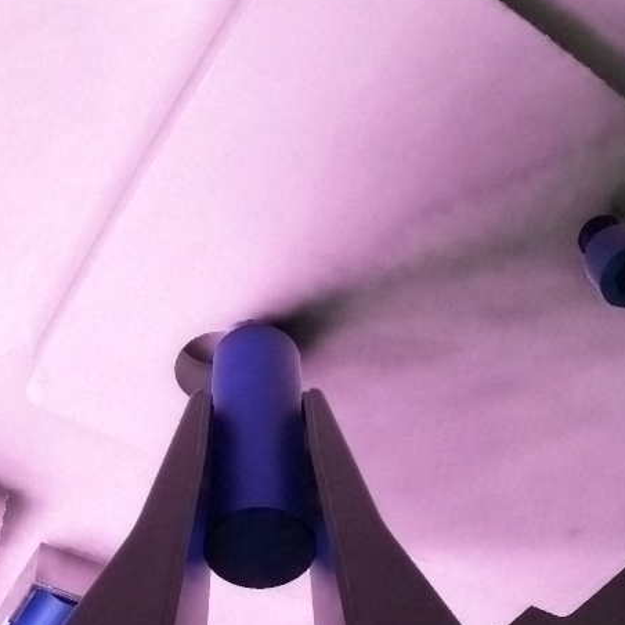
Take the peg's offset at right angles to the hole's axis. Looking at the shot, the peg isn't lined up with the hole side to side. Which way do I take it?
Left
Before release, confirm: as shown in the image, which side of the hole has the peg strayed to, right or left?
Right
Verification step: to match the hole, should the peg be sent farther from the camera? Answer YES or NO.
YES
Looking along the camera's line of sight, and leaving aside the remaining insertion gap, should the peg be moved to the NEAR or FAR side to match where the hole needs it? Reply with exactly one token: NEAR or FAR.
FAR
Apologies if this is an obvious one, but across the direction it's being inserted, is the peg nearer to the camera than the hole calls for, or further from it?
nearer
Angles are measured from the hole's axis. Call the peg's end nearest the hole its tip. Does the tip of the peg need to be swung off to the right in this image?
No.
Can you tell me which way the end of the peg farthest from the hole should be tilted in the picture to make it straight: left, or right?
Right
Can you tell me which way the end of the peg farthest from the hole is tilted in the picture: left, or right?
Left
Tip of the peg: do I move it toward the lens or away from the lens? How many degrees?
Toward the lens, 3°
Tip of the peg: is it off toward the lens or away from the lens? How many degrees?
Away from the lens, 3°
